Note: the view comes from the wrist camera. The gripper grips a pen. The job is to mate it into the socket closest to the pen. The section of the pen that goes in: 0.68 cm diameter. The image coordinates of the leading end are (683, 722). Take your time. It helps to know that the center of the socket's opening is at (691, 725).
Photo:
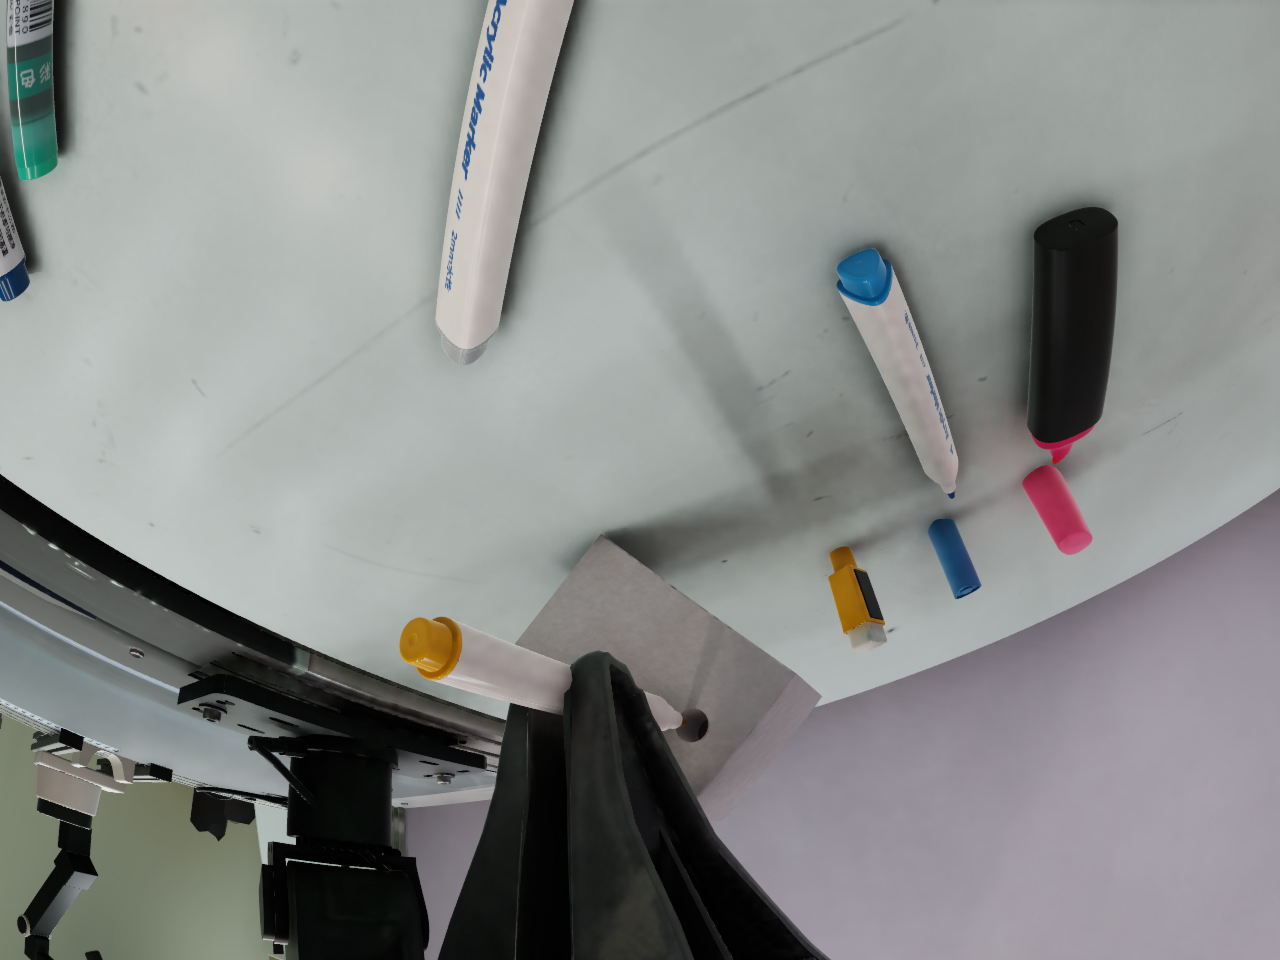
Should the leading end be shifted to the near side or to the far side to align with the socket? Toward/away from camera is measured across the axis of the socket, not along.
near side
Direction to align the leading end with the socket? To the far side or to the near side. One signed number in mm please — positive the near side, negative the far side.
2
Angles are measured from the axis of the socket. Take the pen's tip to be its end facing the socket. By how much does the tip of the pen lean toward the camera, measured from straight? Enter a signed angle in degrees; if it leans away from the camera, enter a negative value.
-2°
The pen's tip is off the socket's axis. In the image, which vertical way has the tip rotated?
Up
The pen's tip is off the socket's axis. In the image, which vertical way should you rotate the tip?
Down
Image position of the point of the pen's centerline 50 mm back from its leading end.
(572, 692)
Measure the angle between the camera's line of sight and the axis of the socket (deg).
25°
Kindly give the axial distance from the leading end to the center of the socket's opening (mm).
1 mm
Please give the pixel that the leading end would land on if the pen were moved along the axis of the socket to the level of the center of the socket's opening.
(684, 722)
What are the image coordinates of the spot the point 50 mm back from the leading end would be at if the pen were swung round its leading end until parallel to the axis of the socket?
(571, 677)
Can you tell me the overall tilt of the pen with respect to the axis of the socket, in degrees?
3°
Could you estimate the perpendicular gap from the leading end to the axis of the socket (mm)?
2 mm
